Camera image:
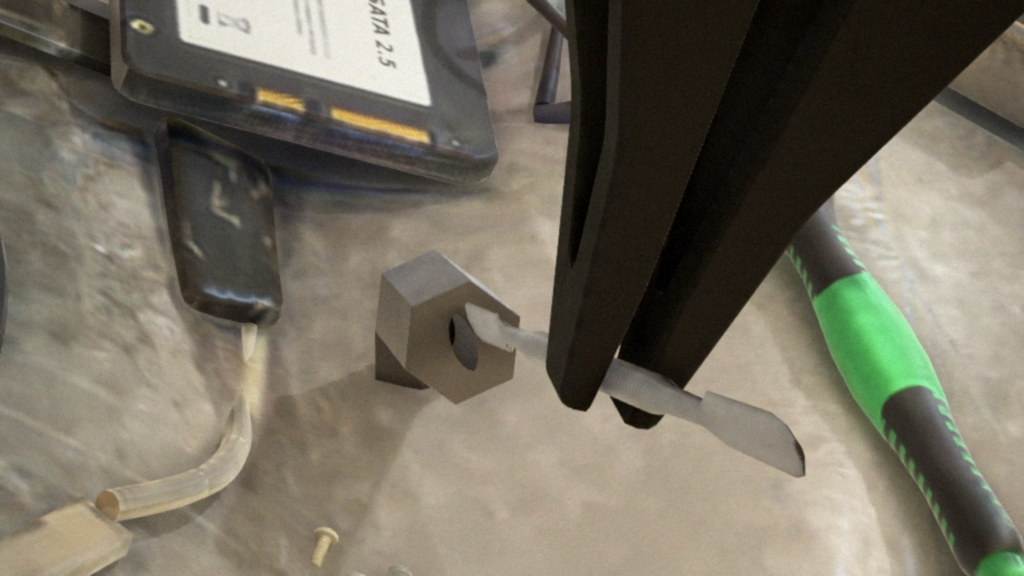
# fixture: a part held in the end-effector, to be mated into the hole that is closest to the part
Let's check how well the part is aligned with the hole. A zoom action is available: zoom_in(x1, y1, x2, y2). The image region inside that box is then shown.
zoom_in(390, 210, 590, 410)
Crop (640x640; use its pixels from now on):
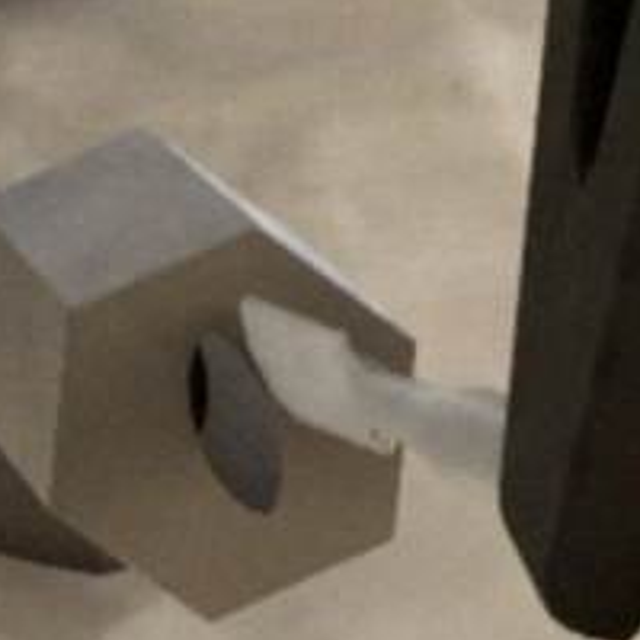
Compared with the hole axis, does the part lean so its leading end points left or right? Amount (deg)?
1.1° left
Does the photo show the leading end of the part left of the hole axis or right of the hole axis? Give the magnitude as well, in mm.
1 mm right
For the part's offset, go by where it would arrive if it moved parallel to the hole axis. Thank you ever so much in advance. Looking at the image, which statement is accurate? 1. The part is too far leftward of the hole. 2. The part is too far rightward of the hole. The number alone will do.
2
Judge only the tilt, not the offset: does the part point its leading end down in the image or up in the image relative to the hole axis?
down
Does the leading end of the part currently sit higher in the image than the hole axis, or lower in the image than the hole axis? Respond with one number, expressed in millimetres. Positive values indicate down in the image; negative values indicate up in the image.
-3
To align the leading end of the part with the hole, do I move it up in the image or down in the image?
down
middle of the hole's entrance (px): [234, 425]
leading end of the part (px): [257, 350]
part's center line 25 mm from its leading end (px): [350, 387]
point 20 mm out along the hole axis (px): [299, 491]
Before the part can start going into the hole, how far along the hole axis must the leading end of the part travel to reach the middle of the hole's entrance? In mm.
Can't tell exactly when looking along the axis: probably 0 to 21 mm. A side view would help.
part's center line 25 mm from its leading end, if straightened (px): [339, 429]
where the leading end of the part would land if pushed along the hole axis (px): [256, 350]
